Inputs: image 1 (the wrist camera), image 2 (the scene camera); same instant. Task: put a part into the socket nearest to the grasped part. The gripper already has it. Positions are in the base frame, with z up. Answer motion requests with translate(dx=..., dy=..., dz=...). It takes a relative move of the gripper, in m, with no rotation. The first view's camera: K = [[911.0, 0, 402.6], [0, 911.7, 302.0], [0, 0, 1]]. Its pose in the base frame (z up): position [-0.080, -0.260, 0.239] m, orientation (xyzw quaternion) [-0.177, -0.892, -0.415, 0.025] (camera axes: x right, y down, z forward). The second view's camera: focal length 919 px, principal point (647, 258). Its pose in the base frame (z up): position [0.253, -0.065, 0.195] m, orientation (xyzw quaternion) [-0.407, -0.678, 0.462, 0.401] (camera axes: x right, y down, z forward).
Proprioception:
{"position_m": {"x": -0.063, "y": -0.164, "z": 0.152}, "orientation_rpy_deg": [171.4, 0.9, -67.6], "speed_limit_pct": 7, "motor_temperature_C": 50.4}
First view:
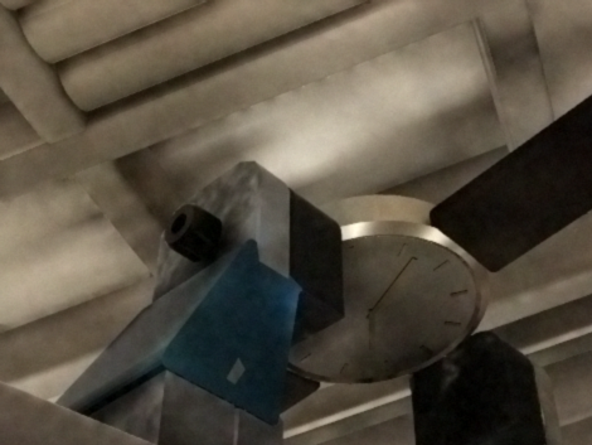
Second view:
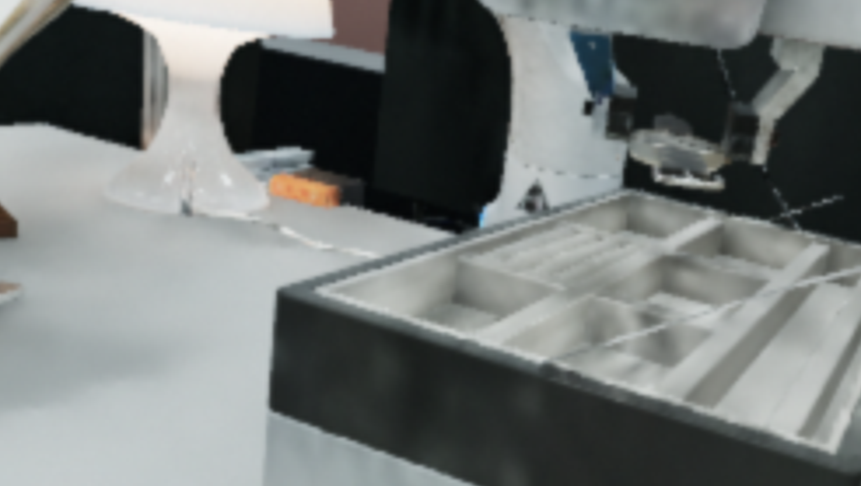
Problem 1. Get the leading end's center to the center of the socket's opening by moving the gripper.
translate(dx=0.004, dy=0.016, dz=-0.041)
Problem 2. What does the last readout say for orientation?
[171.4, 0.9, -67.6]
